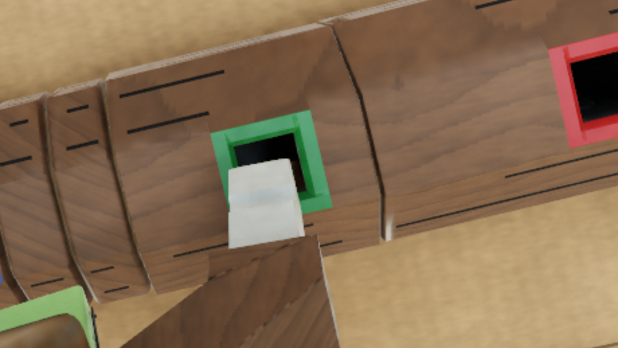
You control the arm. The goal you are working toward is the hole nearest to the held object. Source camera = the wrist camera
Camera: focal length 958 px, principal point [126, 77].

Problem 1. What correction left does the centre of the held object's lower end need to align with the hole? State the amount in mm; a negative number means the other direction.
-2.3
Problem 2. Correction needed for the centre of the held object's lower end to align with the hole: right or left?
right
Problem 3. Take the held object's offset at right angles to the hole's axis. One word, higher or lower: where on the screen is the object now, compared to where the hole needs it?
lower
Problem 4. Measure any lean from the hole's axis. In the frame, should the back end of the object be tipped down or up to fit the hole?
up
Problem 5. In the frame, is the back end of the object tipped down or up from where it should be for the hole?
down
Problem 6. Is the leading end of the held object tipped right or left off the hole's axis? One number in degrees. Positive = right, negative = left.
3
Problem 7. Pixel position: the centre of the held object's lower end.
[264, 181]
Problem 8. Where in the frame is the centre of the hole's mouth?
[271, 170]
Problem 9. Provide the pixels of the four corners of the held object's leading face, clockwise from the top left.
[233, 164], [284, 155], [294, 198], [244, 207]
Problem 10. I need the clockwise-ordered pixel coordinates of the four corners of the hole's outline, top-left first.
[230, 145], [296, 129], [312, 195], [245, 210]
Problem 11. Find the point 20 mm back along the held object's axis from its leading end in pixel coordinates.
[268, 236]
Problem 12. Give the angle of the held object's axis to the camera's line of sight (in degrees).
29
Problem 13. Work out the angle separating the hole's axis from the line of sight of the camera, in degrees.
13
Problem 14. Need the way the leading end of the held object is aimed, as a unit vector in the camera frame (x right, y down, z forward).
[0.10, -0.39, 0.91]
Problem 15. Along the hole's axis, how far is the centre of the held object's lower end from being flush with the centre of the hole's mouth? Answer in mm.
Hard to tell when looking along the axis: roughly 0 to 18 mm. A side view would settle it.
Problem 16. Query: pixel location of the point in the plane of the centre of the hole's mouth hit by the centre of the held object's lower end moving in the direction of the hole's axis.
[260, 173]
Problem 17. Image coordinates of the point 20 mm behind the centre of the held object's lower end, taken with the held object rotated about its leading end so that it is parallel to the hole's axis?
[276, 204]
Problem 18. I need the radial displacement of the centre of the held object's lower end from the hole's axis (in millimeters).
2.4
